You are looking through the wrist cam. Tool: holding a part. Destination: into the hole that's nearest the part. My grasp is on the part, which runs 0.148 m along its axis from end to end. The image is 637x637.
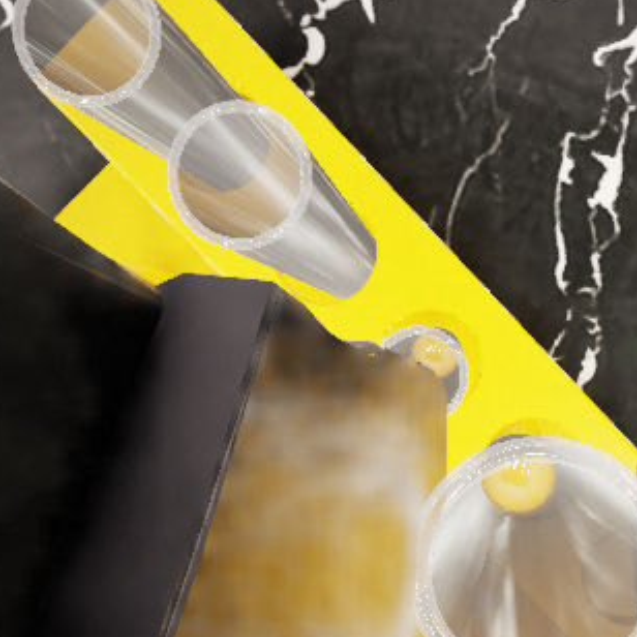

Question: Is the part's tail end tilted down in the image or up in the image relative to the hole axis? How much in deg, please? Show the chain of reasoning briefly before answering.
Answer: Leading end at [517, 474]
50 mm back along its center line: [520, 487]
If it were straight, that would be at [534, 517]
The difference has a component of 29.7 px up in the image
At about 6.98 px/mm, that's 29.7 / 6.98 = 4.3 mm
Its tail end leans asin(4.3 / 50) = 5° that way, so its leading end points down in the image
Answer: up, 5°

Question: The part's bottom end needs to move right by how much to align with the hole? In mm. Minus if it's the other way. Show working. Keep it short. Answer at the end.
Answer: Leading end at [517, 474], hole at [532, 469]
Gap along the axis ≈ 34.5 mm
Pushed straight in, it lands at [509, 454]
Its miss has a component of 23.2 px left
Scale that way ≈ 4.67 px/mm
Offset = 23.2 / 4.67 = 5.0 mm
Answer: 5.0

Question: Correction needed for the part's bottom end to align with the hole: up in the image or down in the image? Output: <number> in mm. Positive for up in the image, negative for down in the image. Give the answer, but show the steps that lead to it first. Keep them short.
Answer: Leading end at [517, 474], hole at [532, 469]
Gap along the axis ≈ 34.5 mm
Pushed straight in, it lands at [509, 454]
Its miss has a component of 14.7 px up in the image
Scale that way ≈ 4.64 px/mm
Offset = 14.7 / 4.64 = 3.2 mm
Answer: -3.2

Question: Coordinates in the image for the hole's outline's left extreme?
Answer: [481, 469]

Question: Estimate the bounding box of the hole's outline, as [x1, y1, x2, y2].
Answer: [481, 418, 584, 520]

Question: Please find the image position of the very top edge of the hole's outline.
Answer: [533, 417]

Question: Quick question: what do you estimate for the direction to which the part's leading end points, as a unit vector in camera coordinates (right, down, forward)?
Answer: [0.05, -0.05, 1.00]

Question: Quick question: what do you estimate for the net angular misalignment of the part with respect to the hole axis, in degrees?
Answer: 5°
